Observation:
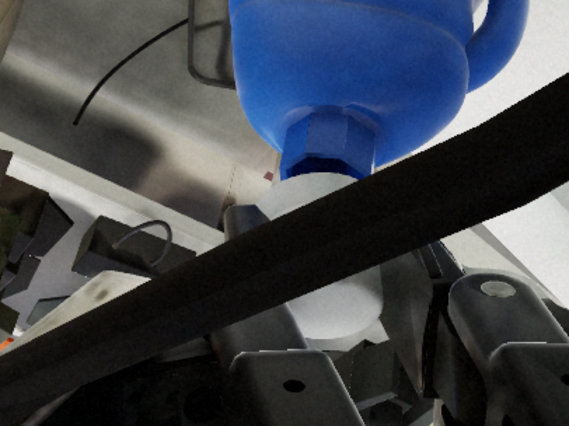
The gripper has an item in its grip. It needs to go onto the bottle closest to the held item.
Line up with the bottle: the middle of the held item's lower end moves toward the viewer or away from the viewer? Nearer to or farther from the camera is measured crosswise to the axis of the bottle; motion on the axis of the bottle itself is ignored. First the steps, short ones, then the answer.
Leading end at (315, 213), bottle at (325, 182)
Gap along the axis ≈ 11.2 mm
Pushed straight on, it lands at (322, 169)
Its miss has a component of 12.1 px toward the viewer
Scale that way ≈ 3.03 px/mm
Offset = 12.1 / 3.03 = 4.0 mm
=> Away

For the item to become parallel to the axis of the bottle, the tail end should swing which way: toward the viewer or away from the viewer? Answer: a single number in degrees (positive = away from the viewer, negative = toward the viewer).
+4

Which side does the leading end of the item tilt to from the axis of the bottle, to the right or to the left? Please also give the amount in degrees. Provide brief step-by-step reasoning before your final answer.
Leading end at (315, 213)
20 mm back along its center line: (329, 297)
If it were straight, that would be at (301, 298)
The difference has a component of 27.2 px to the right
At about 5.57 px/mm, that's 27.2 / 5.57 = 4.9 mm
Its tail end leans asin(4.9 / 20) = 14° that way, so its leading end points to the left
=> Left, 14 deg

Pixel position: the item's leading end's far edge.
(310, 251)

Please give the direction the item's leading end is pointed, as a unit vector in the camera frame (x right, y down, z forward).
[0.00, -0.76, 0.65]
